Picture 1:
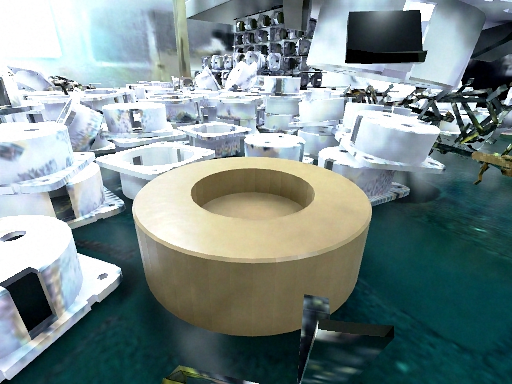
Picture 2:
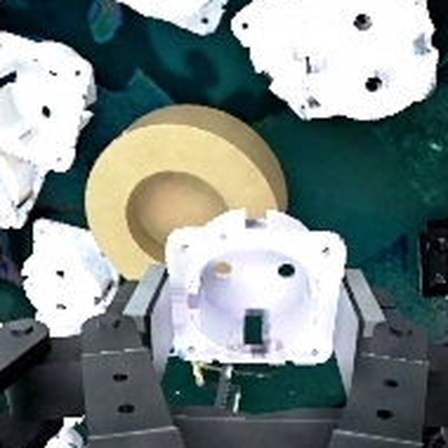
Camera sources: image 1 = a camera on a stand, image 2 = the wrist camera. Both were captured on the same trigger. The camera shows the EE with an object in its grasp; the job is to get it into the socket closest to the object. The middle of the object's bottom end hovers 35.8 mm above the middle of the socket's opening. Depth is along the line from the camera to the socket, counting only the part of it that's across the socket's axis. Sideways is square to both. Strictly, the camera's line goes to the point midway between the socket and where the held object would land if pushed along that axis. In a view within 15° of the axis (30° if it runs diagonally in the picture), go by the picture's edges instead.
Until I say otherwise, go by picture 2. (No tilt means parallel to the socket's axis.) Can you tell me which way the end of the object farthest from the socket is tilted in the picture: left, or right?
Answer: Right

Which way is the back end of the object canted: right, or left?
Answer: It's canted right.

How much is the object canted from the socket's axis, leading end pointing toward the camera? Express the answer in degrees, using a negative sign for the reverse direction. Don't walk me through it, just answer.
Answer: -4

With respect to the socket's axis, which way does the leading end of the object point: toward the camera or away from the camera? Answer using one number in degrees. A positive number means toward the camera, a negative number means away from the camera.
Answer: -4

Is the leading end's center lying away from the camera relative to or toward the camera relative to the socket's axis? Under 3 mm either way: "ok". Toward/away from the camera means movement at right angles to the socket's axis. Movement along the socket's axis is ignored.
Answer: toward

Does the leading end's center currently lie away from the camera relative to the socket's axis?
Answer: no
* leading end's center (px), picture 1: x=374, y=78
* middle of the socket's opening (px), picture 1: x=253, y=188
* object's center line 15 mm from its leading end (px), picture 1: x=394, y=18
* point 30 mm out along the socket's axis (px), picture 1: x=254, y=97
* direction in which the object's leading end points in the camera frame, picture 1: [-0.16, 0.89, 0.42]
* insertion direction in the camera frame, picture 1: [-0.02, 0.91, 0.41]
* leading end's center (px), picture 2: x=254, y=267
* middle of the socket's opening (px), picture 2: x=177, y=222
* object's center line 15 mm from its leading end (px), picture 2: x=254, y=296
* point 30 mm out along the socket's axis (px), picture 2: x=153, y=266
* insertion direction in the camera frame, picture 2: [0.11, -0.50, 0.86]
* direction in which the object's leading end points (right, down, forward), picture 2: [-0.04, -0.50, 0.87]
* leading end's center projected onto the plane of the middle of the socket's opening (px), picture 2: x=270, y=212
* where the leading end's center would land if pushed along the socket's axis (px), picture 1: x=354, y=188

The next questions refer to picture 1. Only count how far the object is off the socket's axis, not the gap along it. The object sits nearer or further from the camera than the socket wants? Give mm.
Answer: Further, 8.4 mm.

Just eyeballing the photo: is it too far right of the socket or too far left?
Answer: It's too far right.
